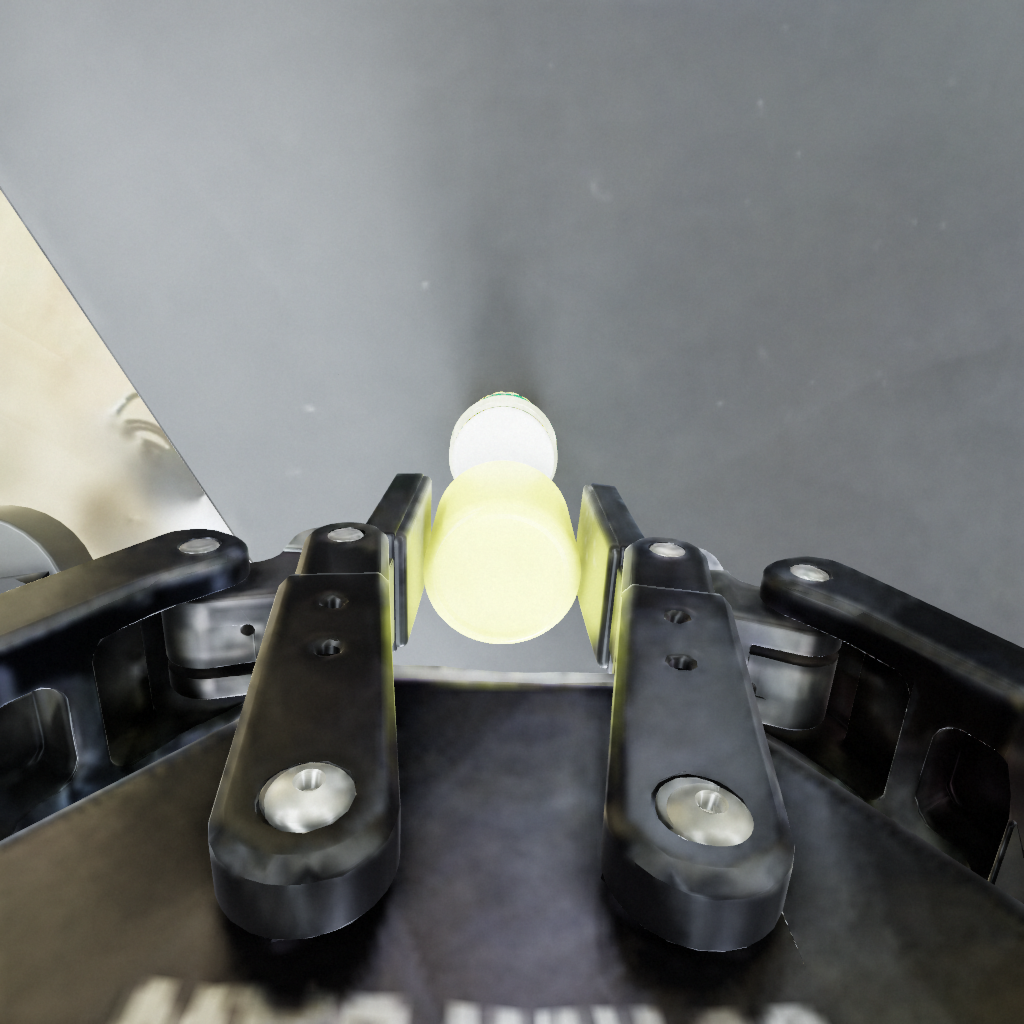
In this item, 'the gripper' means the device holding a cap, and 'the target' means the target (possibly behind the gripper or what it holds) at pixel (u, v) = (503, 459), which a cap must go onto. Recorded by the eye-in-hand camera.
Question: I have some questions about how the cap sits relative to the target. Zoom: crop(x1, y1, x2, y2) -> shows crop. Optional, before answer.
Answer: crop(320, 290, 700, 670)
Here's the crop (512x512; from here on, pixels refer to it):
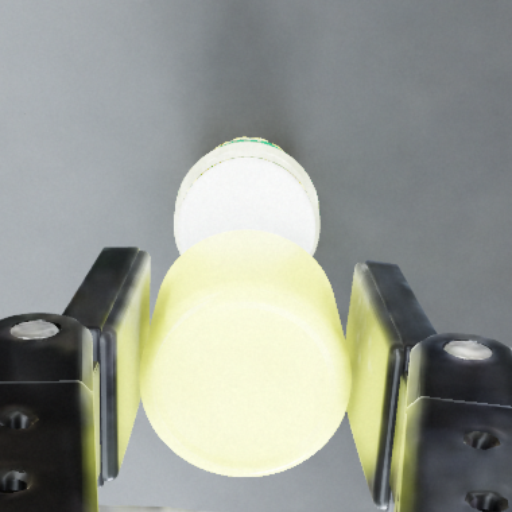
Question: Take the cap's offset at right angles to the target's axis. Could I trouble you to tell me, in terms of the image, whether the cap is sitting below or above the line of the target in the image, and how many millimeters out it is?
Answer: Below, 14.1 mm
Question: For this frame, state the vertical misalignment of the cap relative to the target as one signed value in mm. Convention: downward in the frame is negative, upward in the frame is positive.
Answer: -14.1 mm
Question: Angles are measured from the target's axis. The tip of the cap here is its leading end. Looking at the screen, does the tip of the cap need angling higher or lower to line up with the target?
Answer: Lower
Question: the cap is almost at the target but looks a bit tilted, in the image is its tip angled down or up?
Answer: its tip is angled up.
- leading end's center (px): (246, 316)
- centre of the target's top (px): (247, 228)
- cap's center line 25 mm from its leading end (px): (245, 375)
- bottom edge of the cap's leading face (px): (246, 398)
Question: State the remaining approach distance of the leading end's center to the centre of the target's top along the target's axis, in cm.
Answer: Unclear when looking along the axis: probably 0.40 to 2.10 cm. A look from the side would help.
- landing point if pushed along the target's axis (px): (246, 305)
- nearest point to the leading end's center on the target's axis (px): (246, 234)
